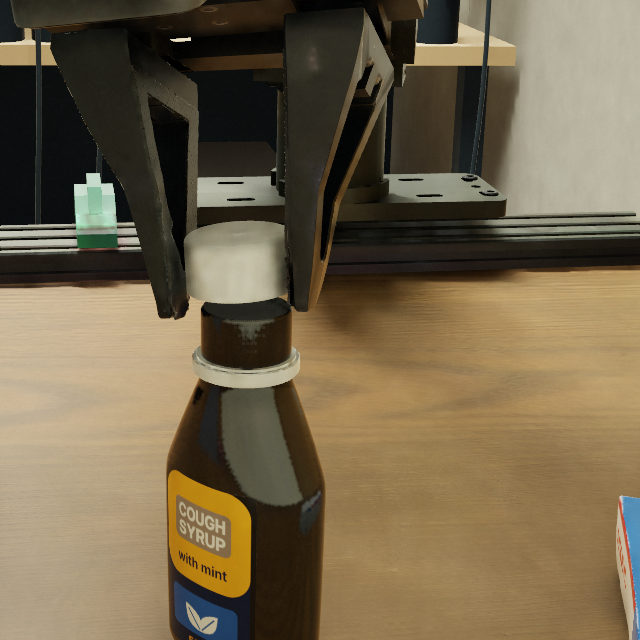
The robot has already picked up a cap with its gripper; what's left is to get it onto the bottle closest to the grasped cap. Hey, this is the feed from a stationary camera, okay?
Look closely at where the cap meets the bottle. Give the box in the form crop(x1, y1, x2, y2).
crop(160, 170, 360, 370)
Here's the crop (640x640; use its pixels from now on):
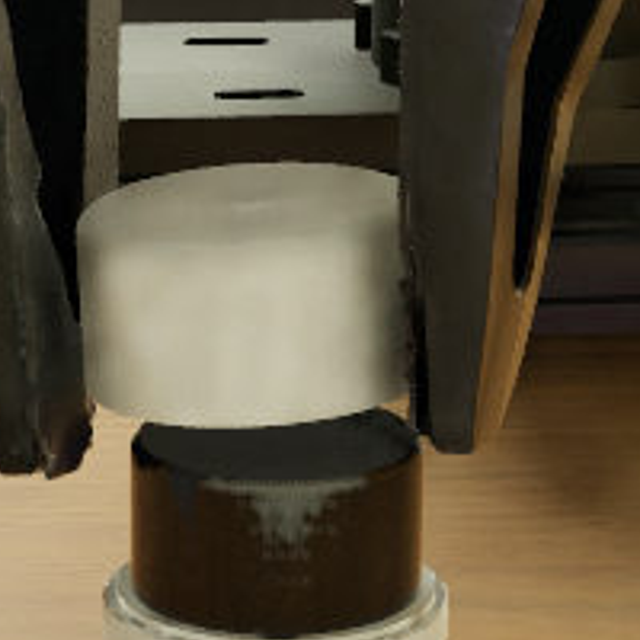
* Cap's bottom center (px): (262, 375)
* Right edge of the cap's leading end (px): (437, 364)
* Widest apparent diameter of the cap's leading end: 353 px
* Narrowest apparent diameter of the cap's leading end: 98 px
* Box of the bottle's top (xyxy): [132, 390, 423, 482]
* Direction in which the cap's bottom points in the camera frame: [0.05, 0.95, 0.31]
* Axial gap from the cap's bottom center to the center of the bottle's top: 3.8 mm
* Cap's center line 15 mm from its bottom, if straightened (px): (263, 208)
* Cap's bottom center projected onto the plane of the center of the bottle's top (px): (261, 417)
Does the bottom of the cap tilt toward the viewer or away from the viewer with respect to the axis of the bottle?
Toward
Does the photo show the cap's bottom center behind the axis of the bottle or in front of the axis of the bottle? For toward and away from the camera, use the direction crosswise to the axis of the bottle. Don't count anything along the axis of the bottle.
Behind
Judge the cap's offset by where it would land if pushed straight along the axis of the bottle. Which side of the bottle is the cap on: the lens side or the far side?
the far side
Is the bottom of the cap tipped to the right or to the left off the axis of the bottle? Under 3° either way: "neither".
Right
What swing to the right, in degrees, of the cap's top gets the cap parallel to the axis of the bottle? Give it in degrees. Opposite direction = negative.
4
